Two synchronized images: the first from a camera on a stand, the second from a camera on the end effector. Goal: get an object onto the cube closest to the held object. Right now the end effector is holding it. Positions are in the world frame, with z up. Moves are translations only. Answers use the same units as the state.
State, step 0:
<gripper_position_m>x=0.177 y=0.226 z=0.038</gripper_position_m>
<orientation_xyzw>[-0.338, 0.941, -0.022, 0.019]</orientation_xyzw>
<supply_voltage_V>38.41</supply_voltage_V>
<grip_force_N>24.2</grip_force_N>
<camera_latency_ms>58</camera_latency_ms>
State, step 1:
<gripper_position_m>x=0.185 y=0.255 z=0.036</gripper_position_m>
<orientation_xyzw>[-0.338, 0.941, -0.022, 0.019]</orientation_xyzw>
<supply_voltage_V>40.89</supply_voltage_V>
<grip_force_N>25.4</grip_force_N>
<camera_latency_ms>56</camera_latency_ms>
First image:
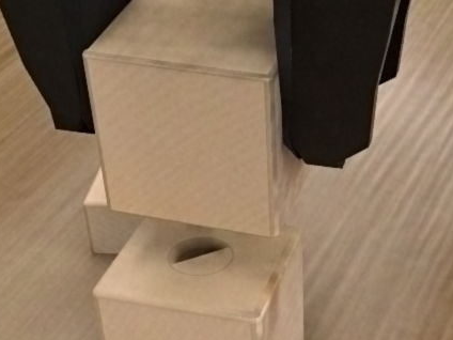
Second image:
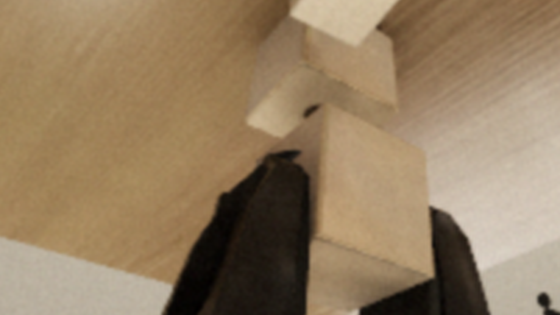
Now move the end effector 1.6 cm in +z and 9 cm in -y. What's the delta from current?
x=0.000 y=-0.090 z=0.016
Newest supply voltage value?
40.89 V
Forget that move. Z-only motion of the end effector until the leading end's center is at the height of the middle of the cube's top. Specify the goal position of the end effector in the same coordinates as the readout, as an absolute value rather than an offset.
x=0.185 y=0.255 z=0.022
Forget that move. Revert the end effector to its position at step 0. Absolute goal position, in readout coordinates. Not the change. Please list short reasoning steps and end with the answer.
Now at x=0.185 y=0.255 z=0.036
Move by x=-0.008 y=-0.029 z=0.002
x: 0.185 - 0.008 = 0.177
y: 0.255 - 0.029 = 0.226
z: 0.036 + 0.002 = 0.038
Answer: x=0.177 y=0.226 z=0.038
